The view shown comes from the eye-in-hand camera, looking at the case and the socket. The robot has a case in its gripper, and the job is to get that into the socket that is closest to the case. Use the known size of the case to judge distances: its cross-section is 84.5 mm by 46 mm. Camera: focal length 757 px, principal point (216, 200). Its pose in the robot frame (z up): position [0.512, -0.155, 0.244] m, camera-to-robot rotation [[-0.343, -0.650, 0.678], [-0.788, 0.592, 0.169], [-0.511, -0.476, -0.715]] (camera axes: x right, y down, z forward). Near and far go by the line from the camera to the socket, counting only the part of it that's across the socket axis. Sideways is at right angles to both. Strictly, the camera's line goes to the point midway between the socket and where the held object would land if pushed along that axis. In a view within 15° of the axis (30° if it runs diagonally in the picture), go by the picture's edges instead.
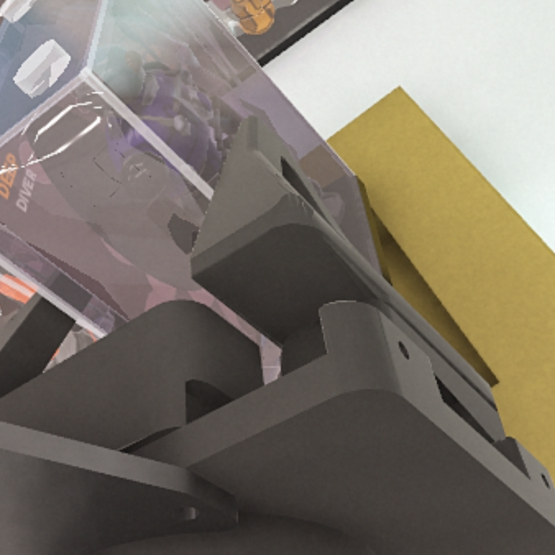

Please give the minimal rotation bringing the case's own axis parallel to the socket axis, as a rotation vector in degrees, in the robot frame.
[3, -16, 0]
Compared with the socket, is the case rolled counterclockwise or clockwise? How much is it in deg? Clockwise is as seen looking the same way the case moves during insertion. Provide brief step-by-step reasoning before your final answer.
Across its leading end, its midline runs from (261, 341) to (389, 273)
Matched to the socket, that would run from (263, 353) to (384, 262)
So it's rolled about 13° clockwise
Answer: clockwise, 13°
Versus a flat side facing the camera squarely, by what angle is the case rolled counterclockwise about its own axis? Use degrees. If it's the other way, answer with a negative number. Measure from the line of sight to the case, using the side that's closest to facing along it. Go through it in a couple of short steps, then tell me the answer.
Across its leading end, its midline runs from (261, 341) to (389, 273)
Square to the camera, that would run from (269, 364) to (375, 253)
So it's rolled about 27° clockwise
Answer: -27
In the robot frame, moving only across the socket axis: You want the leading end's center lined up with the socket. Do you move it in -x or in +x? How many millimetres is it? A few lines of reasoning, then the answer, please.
Move down in the image ≈ -5.8 mm, along [-0.24, 0.97, 0.00]
Move away from the camera ≈ -0.4 mm, along [0.97, 0.24, 0.00]
x: -5.8 × -0.24 + -0.4 × 0.97 = 1.0 mm
Answer: +x, 1.0 mm
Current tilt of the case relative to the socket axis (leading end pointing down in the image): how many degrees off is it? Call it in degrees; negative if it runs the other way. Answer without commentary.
1
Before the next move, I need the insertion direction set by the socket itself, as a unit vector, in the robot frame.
[0.00, 0.00, -1.00]
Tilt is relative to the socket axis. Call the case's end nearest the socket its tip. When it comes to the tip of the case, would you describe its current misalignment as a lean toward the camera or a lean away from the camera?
Toward
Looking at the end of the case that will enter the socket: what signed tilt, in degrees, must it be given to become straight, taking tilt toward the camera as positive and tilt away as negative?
-16°
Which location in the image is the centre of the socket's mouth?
(354, 312)
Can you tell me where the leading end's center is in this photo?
(322, 308)
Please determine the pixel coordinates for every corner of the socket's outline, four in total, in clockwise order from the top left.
(244, 259), (352, 181), (499, 382), (356, 474)
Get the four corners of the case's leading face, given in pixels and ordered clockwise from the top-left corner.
(253, 250), (364, 184), (422, 394), (270, 463)
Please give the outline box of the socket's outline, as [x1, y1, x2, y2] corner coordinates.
[244, 181, 499, 474]
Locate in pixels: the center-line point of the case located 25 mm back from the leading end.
(273, 261)
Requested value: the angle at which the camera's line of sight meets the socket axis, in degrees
31°
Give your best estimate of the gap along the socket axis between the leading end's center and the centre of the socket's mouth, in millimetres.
13.7 mm
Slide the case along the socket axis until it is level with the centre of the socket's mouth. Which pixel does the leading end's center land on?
(340, 325)
